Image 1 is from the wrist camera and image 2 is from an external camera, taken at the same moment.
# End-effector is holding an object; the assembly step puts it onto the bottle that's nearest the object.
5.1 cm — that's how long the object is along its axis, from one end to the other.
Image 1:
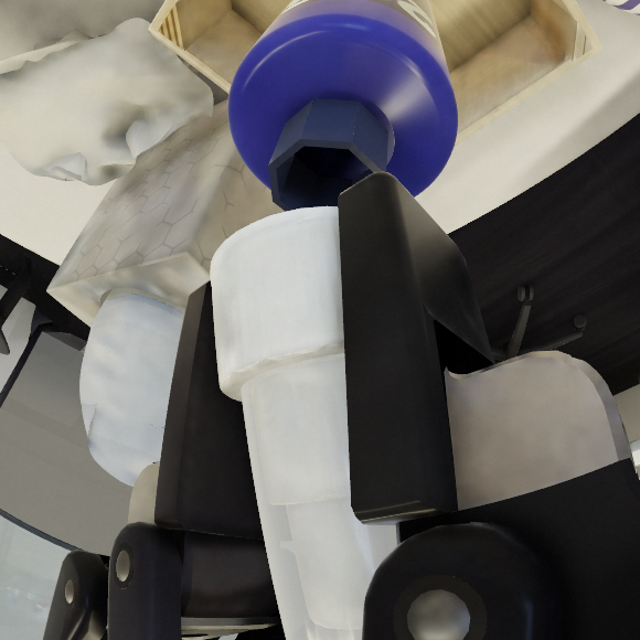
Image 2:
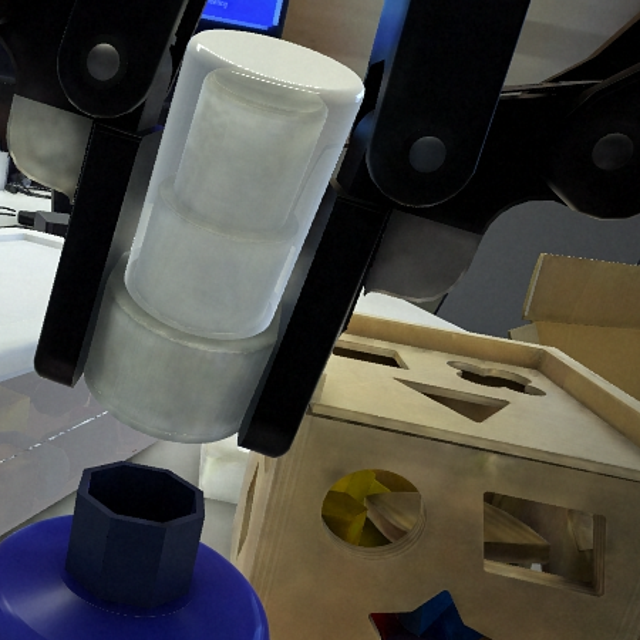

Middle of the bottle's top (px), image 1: (326, 188)
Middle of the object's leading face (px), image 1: (306, 265)
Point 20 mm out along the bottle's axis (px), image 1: (307, 277)
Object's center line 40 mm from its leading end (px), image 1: (363, 555)
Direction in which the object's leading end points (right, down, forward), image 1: [-0.19, -0.82, 0.54]
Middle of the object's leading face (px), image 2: (168, 381)
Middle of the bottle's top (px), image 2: (141, 491)
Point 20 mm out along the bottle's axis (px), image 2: (162, 377)
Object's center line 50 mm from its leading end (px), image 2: (275, 66)
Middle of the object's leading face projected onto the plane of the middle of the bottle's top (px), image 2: (148, 489)
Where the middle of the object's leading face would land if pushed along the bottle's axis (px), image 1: (325, 181)

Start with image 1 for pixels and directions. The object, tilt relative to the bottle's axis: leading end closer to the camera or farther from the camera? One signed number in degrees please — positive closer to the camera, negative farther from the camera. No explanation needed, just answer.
7

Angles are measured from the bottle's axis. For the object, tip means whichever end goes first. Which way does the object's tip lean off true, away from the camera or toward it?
Toward

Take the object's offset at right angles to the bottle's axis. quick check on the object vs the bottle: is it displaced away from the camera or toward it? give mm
toward the camera, 2 mm

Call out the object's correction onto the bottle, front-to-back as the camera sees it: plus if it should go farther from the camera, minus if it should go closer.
+2 mm

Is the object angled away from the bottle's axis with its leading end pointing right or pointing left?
Left

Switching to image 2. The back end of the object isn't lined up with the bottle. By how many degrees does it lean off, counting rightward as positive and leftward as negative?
+6°
